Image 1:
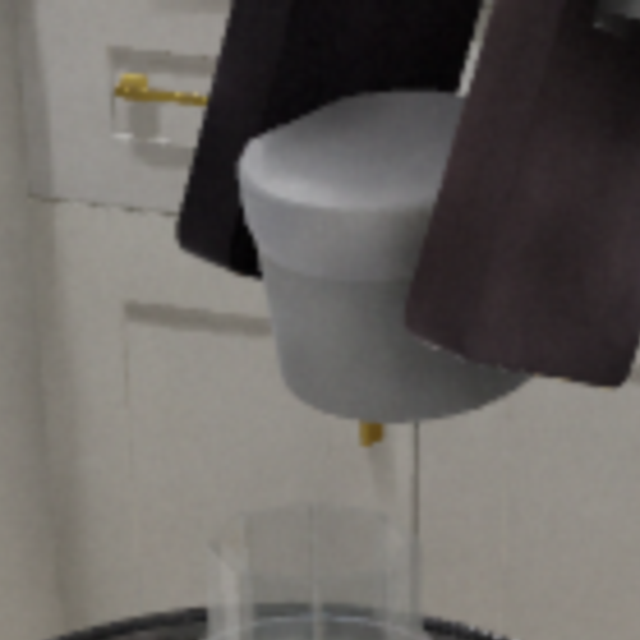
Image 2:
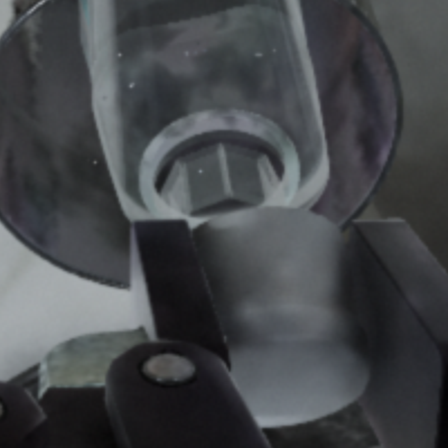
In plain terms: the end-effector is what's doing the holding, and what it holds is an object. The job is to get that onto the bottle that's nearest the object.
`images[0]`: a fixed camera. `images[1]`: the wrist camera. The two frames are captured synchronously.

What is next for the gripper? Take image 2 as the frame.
Swing the object's back end 14° closer to the camera, pivoting on its leading end. Move the object 3.3 mm left and 10.1 mm farther from the camera. Then guide it straight on.
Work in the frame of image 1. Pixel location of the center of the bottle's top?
[315, 541]
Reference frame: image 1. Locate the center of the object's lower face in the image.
[415, 354]
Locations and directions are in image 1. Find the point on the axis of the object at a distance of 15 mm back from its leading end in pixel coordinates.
[389, 191]
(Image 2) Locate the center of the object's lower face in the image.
[256, 255]
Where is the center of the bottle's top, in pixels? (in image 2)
[229, 237]
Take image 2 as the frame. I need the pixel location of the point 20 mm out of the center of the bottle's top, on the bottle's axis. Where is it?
[245, 341]
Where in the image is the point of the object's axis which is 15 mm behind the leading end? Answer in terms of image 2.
[273, 359]
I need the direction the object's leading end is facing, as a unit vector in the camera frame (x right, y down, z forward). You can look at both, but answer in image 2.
[-0.05, -0.78, 0.63]
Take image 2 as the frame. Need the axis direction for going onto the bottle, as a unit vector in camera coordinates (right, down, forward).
[-0.01, -0.61, 0.79]
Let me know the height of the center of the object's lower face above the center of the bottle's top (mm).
14.8 mm
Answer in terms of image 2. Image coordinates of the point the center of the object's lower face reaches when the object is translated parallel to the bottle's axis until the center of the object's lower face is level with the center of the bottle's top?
[243, 181]
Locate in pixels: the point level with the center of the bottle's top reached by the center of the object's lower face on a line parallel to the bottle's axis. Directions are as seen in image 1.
[414, 514]
